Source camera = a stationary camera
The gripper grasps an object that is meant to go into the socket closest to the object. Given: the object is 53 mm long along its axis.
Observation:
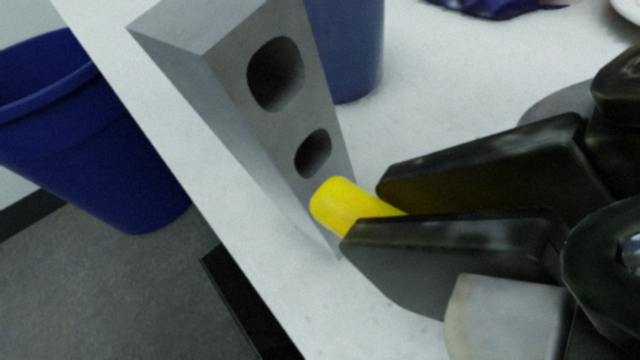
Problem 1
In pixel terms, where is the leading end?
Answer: (320, 193)

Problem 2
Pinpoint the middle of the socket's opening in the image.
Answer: (314, 154)

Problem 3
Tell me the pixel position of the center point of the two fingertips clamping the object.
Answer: (389, 232)

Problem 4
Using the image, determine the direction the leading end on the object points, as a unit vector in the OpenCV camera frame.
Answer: [-0.79, -0.49, 0.36]

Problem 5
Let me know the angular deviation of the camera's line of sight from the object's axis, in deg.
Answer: 70°

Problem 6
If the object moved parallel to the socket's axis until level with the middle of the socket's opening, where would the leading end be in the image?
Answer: (291, 175)

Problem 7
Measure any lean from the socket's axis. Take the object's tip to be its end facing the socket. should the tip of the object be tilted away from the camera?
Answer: yes

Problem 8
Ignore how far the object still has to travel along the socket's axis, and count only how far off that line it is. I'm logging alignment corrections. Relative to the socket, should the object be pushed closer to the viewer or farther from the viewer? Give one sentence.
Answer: It should be pushed farther from the viewer.

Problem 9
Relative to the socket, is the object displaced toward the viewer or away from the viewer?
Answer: Toward the viewer

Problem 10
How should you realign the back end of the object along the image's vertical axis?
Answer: Tilt it up
